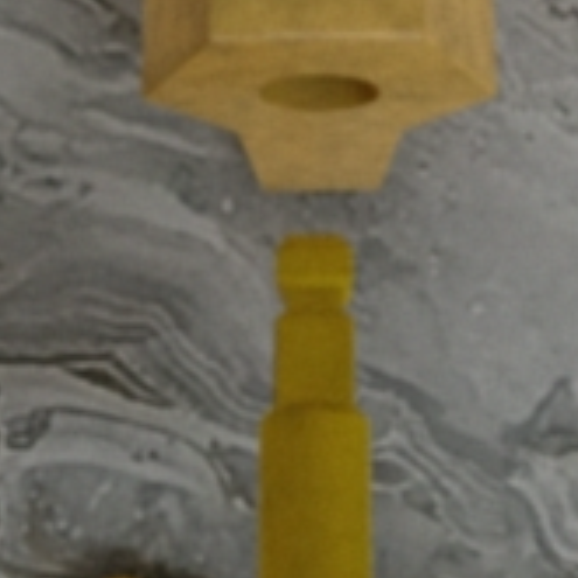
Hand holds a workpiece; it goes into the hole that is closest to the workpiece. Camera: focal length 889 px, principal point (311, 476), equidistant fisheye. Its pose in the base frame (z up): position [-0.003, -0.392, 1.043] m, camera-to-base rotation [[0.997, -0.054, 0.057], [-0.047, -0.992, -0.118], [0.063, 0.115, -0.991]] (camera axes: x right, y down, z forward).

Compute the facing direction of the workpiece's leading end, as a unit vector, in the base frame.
[0.06, 0.96, -0.27]

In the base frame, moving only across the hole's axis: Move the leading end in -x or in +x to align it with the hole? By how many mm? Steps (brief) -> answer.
Move right ≈ 0.7 mm, along [1.00, -0.04, 0.07]
Move away from the camera ≈ 3.8 mm, along [0.07, 0.00, -1.00]
x: 0.7 × 1.0 + 3.8 × 0.07 = 1.0 mm
Answer: +x, 1.0 mm

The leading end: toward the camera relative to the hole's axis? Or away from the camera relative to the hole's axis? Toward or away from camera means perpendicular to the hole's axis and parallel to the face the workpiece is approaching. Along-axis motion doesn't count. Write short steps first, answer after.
Leading end at (314, 244), hole at (319, 93)
Gap along the axis ≈ 19.5 mm
Pushed straight in, it lands at (313, 83)
Its miss has a component of 9.8 px toward the camera
Scale that way ≈ 2.56 px/mm
Offset = 9.8 / 2.56 = 3.8 mm
Answer: toward

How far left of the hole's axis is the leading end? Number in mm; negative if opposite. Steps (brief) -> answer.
Leading end at (314, 244), hole at (319, 93)
Gap along the axis ≈ 19.5 mm
Pushed straight in, it lands at (313, 83)
Its miss has a component of 5.9 px left
Scale that way ≈ 8.38 px/mm
Offset = 5.9 / 8.38 = 0.7 mm
Answer: 0.7

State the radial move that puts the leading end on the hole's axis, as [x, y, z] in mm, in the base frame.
[1.0, 0.0, -3.8]

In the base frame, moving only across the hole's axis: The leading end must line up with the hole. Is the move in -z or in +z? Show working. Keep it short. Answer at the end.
Move right ≈ 0.7 mm, along [1.00, -0.04, 0.07]
Move away from the camera ≈ 3.8 mm, along [0.07, 0.00, -1.00]
z: 0.7 × 0.07 + 3.8 × -1.0 = -3.8 mm
Answer: -z

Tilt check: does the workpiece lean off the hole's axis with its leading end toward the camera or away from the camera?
away

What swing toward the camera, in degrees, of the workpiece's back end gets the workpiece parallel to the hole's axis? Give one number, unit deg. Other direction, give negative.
-16
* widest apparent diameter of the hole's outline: 122 px
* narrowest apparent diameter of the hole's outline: 37 px
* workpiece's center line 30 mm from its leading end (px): (315, 504)
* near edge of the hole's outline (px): (319, 74)
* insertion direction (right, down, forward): [-0.01, -0.99, -0.12]
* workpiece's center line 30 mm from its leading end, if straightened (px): (315, 503)
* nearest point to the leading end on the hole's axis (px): (320, 248)
